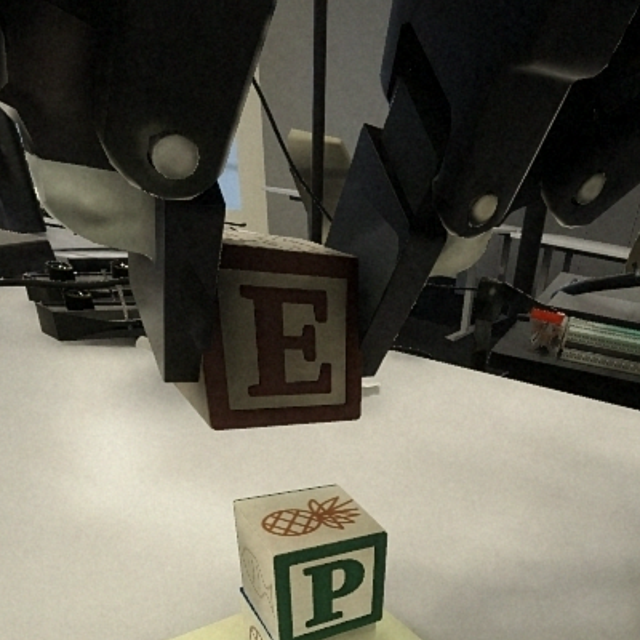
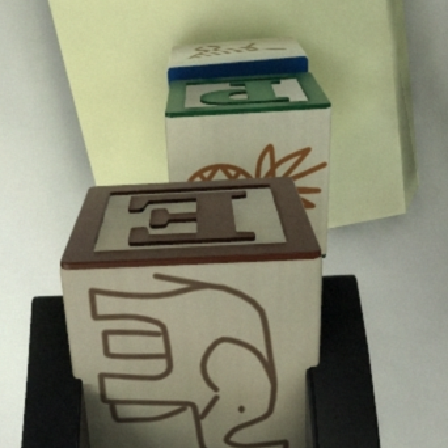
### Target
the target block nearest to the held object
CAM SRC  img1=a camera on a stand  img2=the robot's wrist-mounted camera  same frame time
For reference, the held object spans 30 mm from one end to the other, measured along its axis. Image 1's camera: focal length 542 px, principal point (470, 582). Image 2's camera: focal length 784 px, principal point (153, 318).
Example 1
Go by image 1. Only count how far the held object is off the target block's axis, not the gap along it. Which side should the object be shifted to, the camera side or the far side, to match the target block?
The far side, 6.1 mm.
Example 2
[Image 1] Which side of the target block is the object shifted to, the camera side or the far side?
The camera side, 6.1 mm.
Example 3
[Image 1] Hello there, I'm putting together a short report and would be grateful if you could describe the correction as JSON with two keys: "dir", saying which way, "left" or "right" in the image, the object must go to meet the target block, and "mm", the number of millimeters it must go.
{"dir": "right", "mm": 8.4}
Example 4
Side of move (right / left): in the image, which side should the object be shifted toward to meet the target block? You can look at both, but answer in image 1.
Right
